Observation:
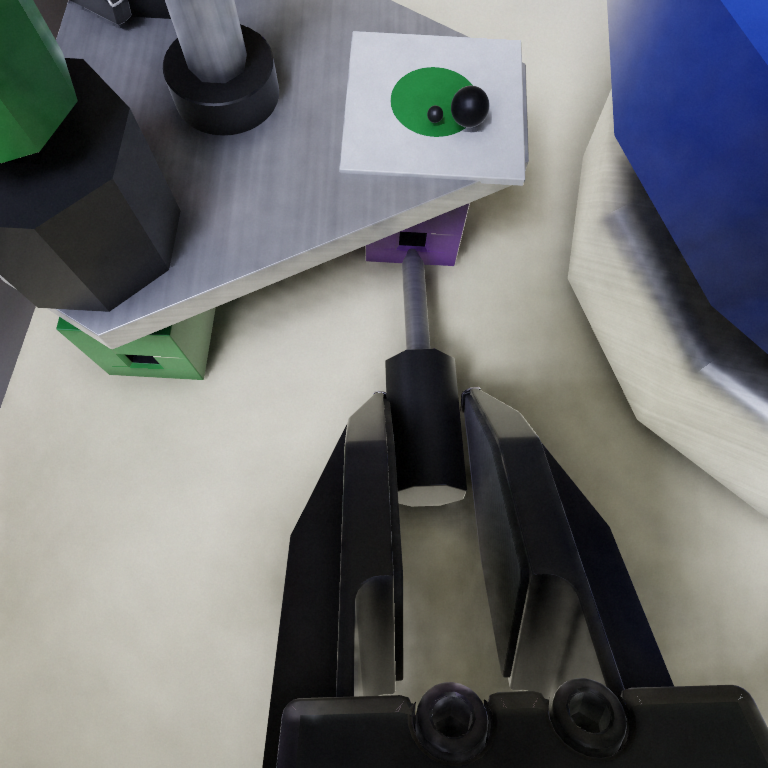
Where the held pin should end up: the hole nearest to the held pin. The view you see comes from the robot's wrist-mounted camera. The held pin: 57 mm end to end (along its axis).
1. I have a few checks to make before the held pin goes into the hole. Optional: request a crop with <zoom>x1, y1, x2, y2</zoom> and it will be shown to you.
<zoom>330, 200, 510, 380</zoom>
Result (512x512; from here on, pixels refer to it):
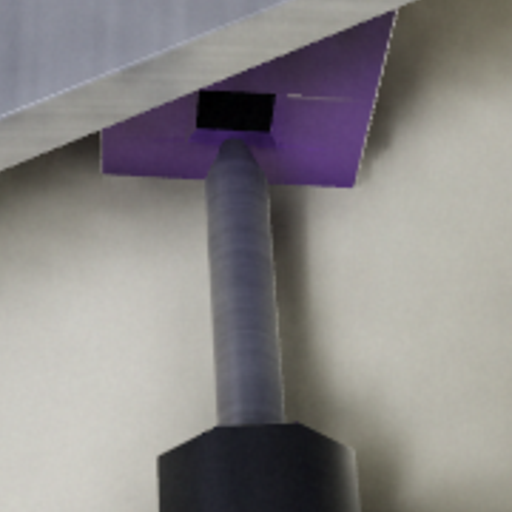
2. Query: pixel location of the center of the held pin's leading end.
(233, 143)
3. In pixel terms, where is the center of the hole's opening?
(235, 116)
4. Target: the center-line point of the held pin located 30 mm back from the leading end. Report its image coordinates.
(254, 477)
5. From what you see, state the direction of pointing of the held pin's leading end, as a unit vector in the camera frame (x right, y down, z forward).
[-0.03, -0.90, 0.44]
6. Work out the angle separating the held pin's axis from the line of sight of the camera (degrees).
52 degrees
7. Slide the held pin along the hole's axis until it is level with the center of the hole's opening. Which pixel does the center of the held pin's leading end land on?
(234, 105)
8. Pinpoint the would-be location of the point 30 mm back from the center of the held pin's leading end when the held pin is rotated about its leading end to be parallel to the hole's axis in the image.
(214, 494)
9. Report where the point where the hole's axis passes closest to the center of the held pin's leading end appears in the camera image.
(233, 154)
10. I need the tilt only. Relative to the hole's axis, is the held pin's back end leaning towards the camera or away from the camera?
towards
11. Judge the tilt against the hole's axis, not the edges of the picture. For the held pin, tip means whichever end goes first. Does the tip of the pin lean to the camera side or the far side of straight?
It leans to the far side, by 6°.
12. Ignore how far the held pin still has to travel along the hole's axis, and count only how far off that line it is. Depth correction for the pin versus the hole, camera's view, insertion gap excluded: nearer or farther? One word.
farther
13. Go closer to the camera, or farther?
Farther.
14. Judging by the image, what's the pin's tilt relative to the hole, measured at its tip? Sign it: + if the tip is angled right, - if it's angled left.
-5°
